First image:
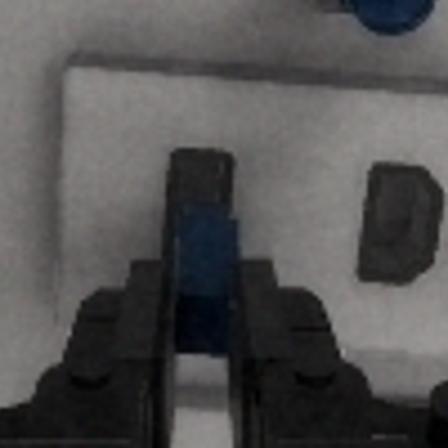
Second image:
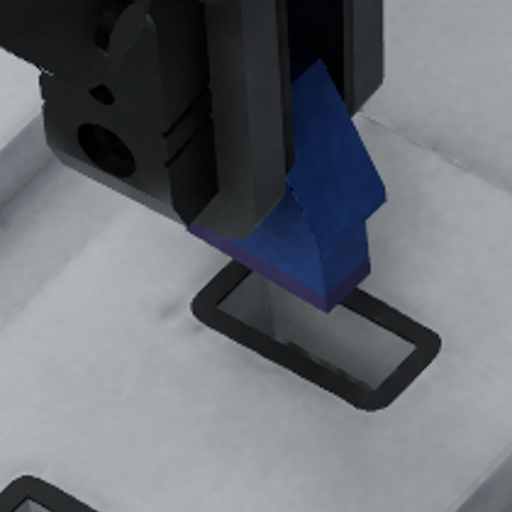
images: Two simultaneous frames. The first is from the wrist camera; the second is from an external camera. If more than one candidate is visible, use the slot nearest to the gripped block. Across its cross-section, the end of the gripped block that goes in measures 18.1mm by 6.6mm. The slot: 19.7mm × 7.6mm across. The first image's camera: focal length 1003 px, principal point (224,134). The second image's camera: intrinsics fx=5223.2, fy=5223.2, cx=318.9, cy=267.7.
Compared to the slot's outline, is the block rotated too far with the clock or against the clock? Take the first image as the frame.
with
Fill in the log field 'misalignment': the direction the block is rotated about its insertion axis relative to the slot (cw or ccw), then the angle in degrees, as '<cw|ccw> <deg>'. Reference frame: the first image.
cw 2.0
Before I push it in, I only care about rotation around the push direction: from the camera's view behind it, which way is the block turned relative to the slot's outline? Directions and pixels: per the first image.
Clockwise
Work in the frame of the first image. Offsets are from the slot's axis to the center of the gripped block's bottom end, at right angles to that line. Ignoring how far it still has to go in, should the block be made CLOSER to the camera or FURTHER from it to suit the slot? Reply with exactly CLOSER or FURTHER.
CLOSER
